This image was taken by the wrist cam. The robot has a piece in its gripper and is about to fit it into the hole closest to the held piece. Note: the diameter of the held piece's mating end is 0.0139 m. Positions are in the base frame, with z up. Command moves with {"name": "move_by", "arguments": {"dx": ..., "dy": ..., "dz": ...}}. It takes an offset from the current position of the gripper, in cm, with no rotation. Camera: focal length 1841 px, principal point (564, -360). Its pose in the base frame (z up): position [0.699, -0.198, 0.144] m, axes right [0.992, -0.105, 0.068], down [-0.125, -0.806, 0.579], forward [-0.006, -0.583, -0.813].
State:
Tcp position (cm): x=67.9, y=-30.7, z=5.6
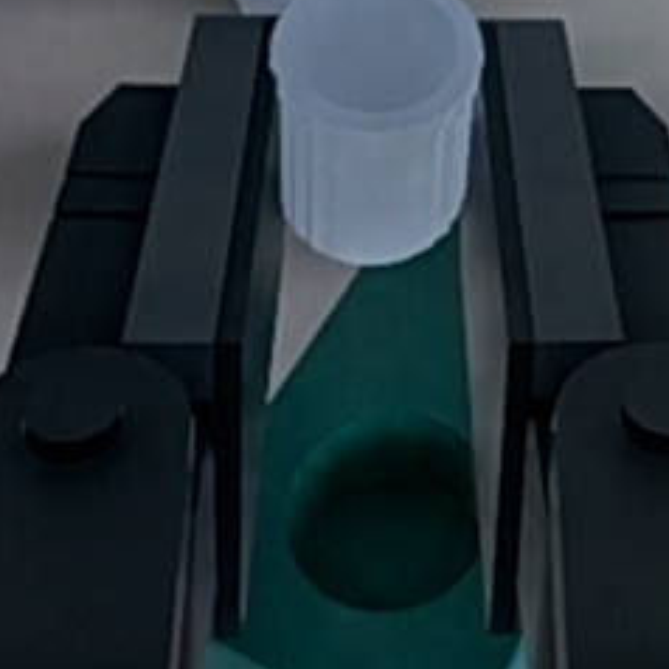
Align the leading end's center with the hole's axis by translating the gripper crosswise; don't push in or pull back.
{"name": "move_by", "arguments": {"dx": 0.0, "dy": 0.0, "dz": 1.1}}
